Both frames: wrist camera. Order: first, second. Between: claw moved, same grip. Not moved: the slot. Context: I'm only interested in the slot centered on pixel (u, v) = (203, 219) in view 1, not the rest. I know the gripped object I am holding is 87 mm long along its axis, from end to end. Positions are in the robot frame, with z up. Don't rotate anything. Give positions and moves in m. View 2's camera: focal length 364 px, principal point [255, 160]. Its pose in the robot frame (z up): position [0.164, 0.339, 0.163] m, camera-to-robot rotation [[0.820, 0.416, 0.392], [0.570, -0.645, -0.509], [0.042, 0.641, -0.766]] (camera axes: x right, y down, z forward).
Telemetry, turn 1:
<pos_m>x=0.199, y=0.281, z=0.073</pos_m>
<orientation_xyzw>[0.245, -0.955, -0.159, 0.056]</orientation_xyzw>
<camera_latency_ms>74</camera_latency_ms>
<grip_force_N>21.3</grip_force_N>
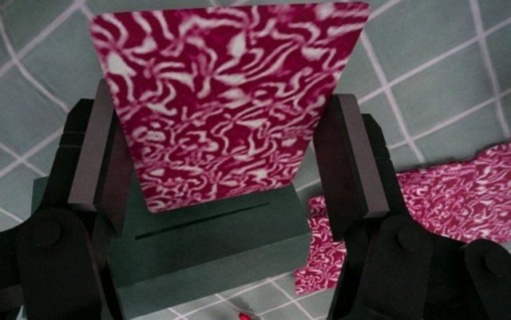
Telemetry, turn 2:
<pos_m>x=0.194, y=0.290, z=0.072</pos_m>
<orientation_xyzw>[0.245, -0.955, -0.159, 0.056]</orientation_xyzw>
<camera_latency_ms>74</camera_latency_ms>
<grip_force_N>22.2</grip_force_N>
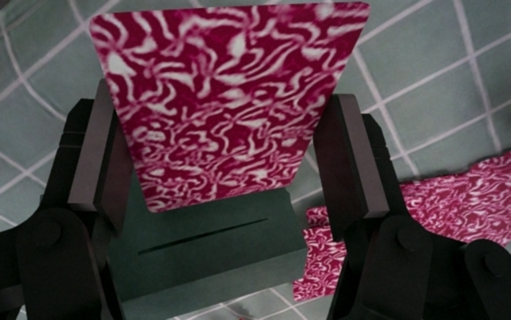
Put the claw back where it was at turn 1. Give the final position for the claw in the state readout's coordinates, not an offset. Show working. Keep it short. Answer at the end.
Now at x=0.194, y=0.290, z=0.072
Move by x=0.005, y=-0.009, z=0.001
x: 0.194 + 0.005 = 0.199
y: 0.290 - 0.009 = 0.281
z: 0.072 + 0.001 = 0.073
Answer: x=0.199, y=0.281, z=0.073
